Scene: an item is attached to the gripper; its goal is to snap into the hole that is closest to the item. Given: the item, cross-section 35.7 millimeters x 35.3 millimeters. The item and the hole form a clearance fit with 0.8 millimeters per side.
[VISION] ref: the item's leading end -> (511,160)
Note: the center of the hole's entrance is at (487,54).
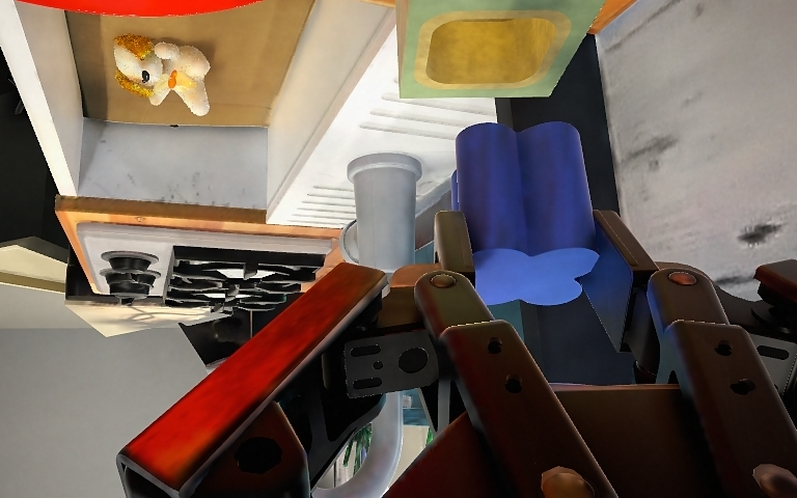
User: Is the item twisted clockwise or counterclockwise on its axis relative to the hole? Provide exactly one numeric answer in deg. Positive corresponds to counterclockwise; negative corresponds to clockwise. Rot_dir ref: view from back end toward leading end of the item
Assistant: +2.9
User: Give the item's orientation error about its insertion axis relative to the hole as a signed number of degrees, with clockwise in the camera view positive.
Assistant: -2.9°
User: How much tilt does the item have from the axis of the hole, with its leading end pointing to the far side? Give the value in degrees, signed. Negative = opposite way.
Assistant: +15.1
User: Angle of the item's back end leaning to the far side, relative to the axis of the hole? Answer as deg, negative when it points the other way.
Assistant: -15.1
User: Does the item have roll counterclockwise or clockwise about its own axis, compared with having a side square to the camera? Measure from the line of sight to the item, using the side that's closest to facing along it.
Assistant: clockwise
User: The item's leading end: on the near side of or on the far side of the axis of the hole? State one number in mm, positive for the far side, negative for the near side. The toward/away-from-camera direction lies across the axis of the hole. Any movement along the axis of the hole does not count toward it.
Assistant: +2
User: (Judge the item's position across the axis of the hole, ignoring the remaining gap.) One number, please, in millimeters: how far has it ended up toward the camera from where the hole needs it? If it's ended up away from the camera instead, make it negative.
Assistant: -2 mm
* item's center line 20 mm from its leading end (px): (517,217)
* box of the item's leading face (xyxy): [449, 120, 586, 193]
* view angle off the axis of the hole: 59.8°
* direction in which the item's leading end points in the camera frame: [0.00, -0.88, 0.48]
